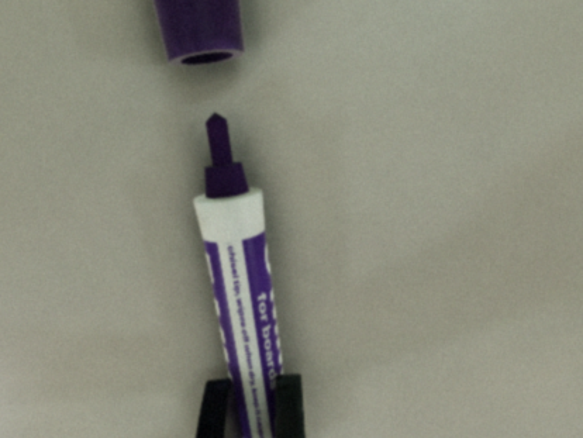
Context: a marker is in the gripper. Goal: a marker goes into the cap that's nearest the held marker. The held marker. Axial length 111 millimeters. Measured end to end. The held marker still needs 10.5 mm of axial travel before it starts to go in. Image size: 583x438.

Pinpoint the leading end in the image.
[214, 111]
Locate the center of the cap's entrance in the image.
[206, 58]
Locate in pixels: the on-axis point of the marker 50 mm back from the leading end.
[245, 304]
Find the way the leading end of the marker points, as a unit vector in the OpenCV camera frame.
[-0.13, -0.94, -0.32]
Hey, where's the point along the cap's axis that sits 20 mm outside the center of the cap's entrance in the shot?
[223, 154]
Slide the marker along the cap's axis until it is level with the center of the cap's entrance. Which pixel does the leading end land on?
[205, 60]
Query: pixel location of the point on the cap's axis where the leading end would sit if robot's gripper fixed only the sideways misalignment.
[215, 111]
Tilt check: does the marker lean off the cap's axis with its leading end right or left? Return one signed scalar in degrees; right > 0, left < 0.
+1
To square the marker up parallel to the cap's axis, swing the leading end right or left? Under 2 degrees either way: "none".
none
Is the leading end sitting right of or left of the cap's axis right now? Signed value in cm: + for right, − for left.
-0.03
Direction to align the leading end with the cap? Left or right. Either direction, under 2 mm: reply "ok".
ok
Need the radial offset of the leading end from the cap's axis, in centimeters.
0.24 cm
